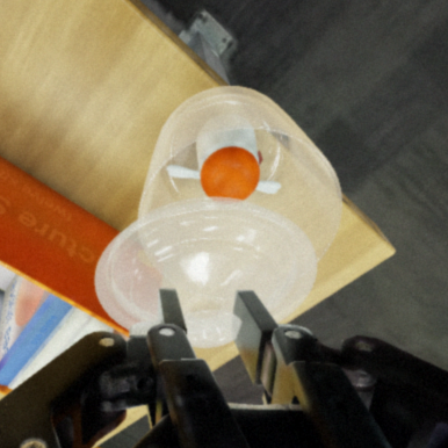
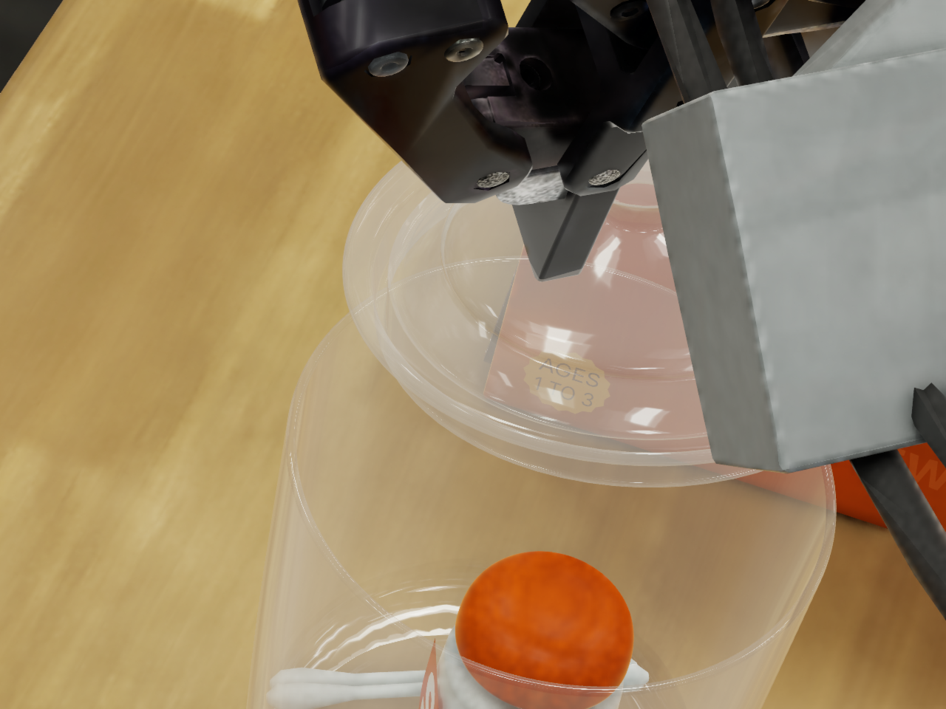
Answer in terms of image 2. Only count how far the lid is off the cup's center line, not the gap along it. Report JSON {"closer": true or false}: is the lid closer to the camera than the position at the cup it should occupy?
{"closer": false}

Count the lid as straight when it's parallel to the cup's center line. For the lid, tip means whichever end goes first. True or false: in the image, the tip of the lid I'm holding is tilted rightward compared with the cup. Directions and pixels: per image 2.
True

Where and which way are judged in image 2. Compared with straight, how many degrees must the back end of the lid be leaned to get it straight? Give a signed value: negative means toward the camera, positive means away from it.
-8°

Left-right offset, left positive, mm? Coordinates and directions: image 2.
-3.9 mm

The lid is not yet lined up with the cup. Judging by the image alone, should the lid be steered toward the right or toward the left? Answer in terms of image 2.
Toward the left
